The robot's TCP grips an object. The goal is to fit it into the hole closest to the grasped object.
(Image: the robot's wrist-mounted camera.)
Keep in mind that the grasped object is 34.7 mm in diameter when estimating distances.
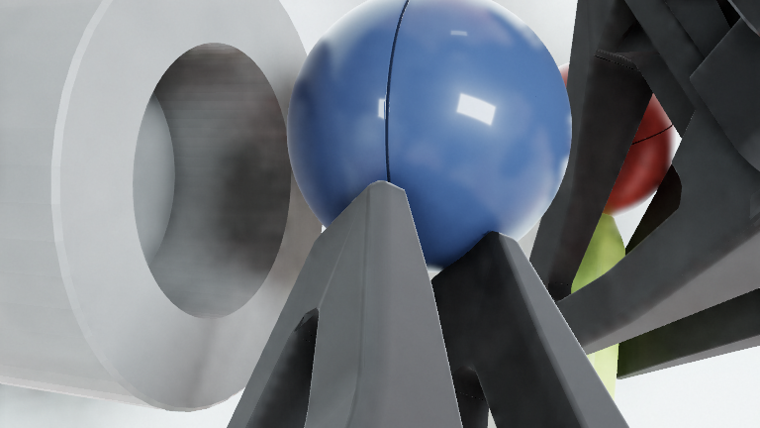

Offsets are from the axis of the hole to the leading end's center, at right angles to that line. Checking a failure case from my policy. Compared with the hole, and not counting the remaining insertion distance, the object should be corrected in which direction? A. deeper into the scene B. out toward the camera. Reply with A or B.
B

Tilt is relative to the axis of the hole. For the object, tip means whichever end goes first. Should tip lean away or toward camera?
away

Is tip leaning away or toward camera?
toward

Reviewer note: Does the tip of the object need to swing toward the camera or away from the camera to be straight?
The tip needs to swing 7° away from the camera.

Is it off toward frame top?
Yes
